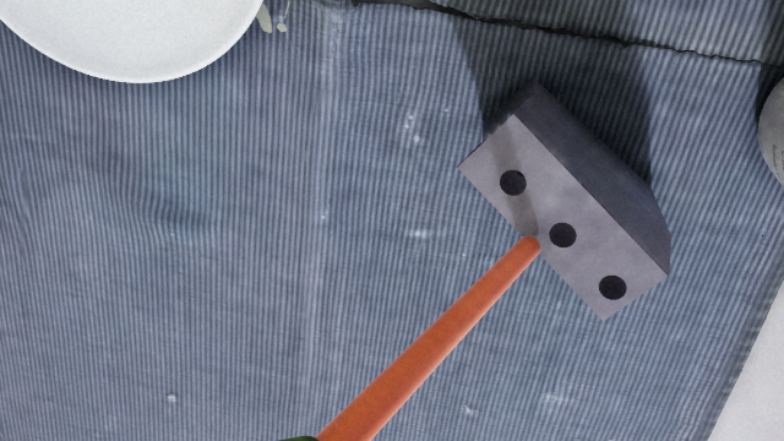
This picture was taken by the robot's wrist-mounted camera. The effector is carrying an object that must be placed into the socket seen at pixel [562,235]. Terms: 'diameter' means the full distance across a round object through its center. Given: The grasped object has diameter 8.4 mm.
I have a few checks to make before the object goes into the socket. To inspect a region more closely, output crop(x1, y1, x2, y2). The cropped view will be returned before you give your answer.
crop(470, 160, 610, 300)
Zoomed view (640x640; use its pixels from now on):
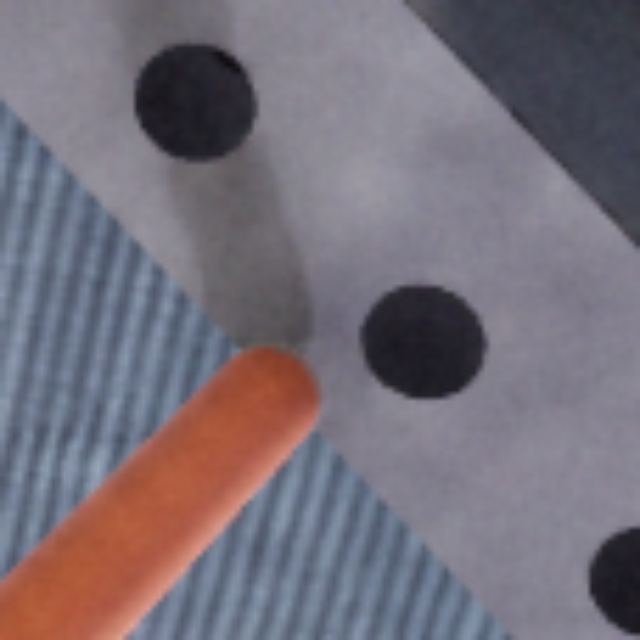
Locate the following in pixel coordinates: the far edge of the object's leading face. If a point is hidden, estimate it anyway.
(253,435)
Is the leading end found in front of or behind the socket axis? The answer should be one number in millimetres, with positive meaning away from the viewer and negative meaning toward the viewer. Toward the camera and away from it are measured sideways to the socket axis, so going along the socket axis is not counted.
+7.8
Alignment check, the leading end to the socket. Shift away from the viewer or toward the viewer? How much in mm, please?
toward, 7.8 mm
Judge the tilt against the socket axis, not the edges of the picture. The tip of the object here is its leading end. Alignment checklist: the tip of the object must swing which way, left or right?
left
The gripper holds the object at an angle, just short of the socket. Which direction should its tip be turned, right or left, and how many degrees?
Left, 6 degrees
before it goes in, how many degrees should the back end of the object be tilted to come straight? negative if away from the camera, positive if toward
-2°
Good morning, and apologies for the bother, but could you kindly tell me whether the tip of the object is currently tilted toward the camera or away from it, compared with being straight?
Away
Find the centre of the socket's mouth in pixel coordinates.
(423,342)
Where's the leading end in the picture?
(274,391)
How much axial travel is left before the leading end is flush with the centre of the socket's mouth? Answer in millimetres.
3.2 mm
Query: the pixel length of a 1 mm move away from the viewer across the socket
11.8
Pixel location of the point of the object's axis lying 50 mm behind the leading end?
(73,598)
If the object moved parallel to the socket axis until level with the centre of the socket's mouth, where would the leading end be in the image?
(281,376)
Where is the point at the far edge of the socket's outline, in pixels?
(397,393)
